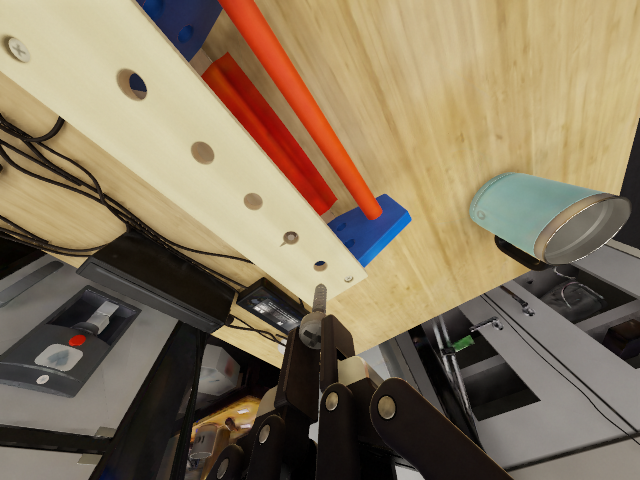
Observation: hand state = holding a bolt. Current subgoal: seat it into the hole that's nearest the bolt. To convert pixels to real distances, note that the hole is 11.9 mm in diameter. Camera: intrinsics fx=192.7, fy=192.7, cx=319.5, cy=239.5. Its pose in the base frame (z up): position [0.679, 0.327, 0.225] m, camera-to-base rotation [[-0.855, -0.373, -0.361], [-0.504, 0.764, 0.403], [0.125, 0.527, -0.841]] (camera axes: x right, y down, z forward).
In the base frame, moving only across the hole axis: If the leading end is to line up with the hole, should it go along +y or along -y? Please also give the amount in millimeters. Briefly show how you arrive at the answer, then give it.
Move right ≈ 2.5 mm, along [-0.78, -0.62, 0.00]
Move farther from the camera ≈ 3.7 mm, along [-0.62, 0.78, 0.00]
y: 2.5 × -0.62 + 3.7 × 0.78 = 1.3 mm
=> +y, 1.3 mm
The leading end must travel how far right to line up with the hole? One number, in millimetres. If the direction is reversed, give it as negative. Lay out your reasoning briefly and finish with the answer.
Leading end at (321, 286), hole at (320, 266)
Gap along the axis ≈ 27.9 mm
Pushed straight in, it lands at (317, 263)
Its miss has a component of 2.8 px left
Scale that way ≈ 1.1 px/mm
Offset = 2.8 / 1.1 = 2.5 mm
=> 2.5
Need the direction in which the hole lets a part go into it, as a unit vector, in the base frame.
[0.00, 0.00, -1.00]
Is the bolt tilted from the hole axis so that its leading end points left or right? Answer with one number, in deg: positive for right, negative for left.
8
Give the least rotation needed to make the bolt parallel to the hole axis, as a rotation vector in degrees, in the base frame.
[-6, -16, 0]
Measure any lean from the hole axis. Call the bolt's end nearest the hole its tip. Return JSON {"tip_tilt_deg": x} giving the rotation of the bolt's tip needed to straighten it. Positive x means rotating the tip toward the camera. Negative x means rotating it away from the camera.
{"tip_tilt_deg": 15}
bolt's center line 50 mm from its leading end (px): (316, 337)
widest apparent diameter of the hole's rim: 13 px
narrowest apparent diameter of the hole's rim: 10 px
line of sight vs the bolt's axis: 32°
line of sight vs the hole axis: 40°
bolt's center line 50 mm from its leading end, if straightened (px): (332, 351)
